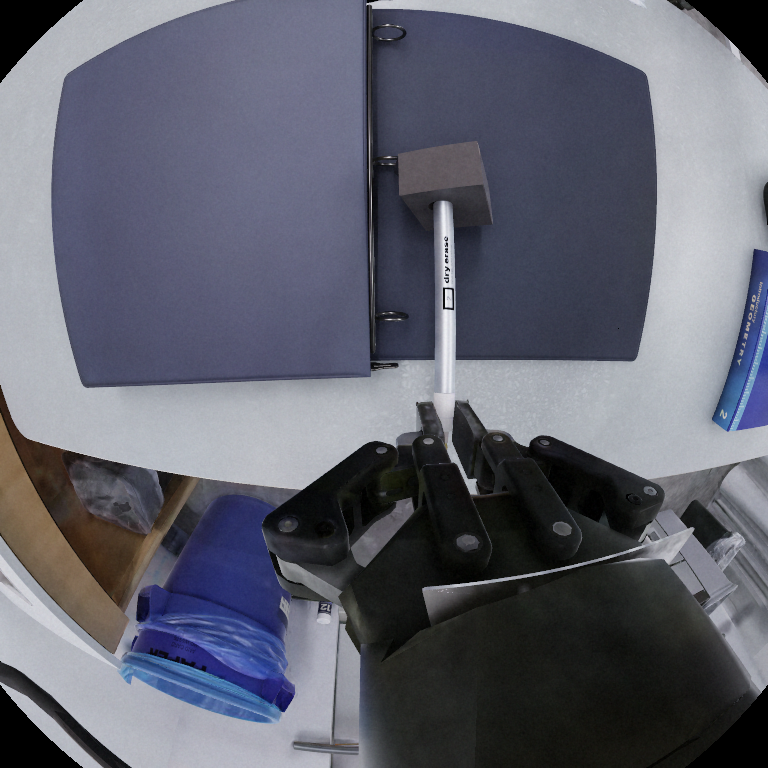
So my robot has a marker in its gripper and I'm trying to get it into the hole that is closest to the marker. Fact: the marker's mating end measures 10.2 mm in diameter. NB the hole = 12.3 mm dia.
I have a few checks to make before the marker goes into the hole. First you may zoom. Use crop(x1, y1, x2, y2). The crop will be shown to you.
crop(400, 190, 510, 300)
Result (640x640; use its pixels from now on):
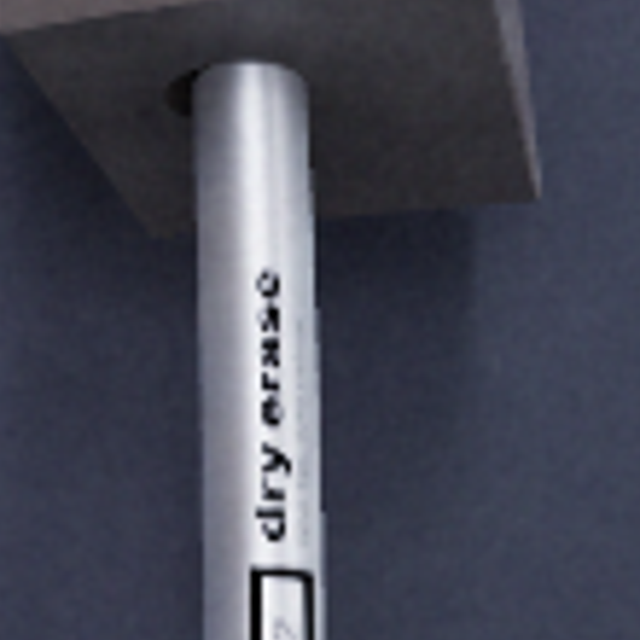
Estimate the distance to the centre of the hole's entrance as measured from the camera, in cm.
19.2 cm
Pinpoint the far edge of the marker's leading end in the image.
[250, 104]
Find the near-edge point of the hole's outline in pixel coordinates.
[227, 64]
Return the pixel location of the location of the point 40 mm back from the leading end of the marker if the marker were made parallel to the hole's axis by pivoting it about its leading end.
[269, 484]
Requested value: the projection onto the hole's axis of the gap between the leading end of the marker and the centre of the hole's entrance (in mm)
0.8 mm
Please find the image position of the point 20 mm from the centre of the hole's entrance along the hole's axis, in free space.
[240, 284]
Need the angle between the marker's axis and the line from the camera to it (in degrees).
63°
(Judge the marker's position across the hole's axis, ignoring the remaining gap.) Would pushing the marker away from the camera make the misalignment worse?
No
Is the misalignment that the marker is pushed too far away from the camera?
No
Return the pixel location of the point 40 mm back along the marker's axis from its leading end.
[261, 488]
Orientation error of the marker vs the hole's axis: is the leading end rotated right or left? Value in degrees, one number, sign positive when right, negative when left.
+1
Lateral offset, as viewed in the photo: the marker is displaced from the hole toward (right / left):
Right
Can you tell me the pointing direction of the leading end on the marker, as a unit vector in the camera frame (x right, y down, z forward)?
[0.01, -1.00, -0.06]
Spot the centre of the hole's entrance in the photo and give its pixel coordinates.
[229, 95]
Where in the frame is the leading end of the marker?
[248, 80]
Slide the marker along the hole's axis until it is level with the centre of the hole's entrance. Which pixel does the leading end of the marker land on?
[248, 73]
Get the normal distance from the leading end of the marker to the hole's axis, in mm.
4.7 mm
